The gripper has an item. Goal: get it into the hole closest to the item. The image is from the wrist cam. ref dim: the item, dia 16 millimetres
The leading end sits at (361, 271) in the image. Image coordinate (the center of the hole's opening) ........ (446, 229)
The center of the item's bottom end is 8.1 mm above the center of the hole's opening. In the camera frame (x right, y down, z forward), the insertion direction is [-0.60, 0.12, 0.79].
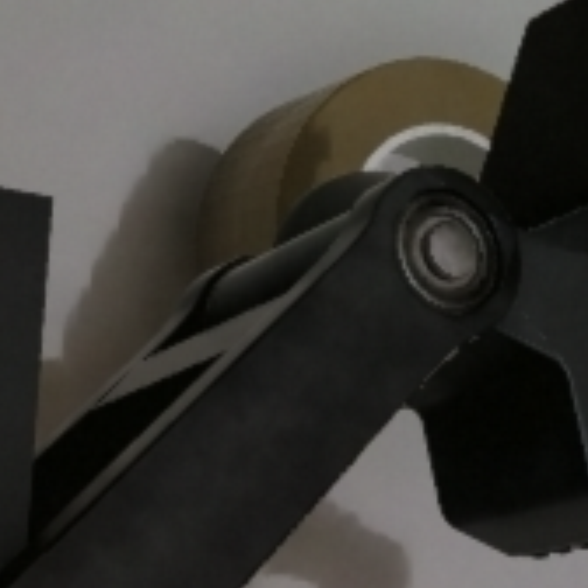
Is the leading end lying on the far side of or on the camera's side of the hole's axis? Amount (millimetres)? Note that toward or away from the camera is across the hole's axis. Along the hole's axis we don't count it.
Camera's side, 13.0 mm

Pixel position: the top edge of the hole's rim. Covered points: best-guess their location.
(426, 134)

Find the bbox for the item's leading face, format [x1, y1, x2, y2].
[269, 174, 447, 368]

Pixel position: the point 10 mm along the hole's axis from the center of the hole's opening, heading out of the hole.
(502, 217)

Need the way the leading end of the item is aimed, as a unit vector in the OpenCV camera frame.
[-0.60, 0.11, 0.79]

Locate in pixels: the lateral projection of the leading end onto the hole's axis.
(491, 220)

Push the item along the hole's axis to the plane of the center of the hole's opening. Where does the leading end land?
(320, 279)
